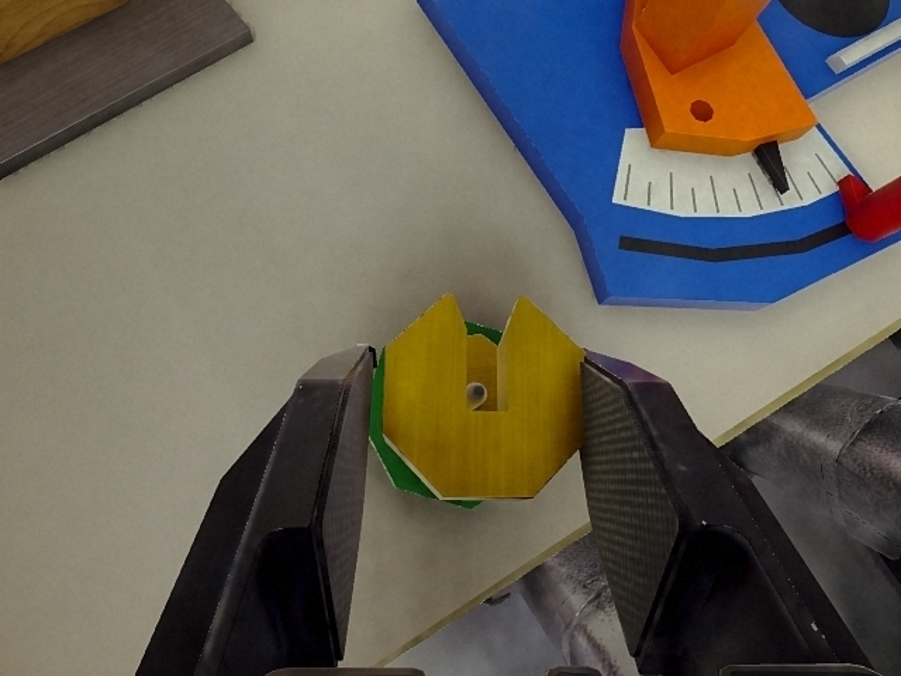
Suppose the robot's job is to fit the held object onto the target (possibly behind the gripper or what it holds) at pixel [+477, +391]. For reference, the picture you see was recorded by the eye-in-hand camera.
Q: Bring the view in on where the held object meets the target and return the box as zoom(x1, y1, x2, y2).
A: zoom(350, 270, 620, 540)
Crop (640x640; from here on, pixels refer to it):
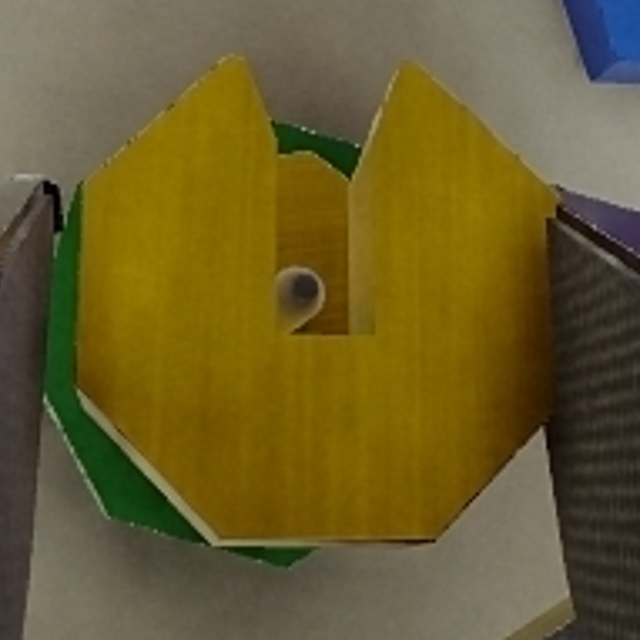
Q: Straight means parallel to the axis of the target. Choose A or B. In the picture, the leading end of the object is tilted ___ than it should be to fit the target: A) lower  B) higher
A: A
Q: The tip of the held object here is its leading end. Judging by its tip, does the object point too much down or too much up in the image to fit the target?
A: down
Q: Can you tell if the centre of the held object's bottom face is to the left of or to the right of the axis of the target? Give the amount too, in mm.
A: 4 mm left
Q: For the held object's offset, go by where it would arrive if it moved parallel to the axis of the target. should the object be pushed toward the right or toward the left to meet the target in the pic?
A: toward the right
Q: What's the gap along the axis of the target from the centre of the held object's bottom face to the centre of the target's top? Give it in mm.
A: Can't tell exactly when looking along the axis: probably 14 to 29 mm. A side view would settle it.
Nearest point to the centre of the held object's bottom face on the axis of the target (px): (347, 251)
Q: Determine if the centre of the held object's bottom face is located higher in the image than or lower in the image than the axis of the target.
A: Lower
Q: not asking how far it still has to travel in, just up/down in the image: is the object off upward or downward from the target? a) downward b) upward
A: a
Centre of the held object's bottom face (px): (306, 320)
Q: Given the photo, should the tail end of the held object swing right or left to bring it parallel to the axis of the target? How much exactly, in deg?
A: 4 deg right
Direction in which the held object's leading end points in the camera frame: [-0.06, 0.31, 0.95]
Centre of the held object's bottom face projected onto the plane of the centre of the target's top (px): (267, 347)
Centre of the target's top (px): (303, 289)
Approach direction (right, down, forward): [-0.13, 0.24, 0.96]
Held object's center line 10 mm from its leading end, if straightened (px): (330, 302)
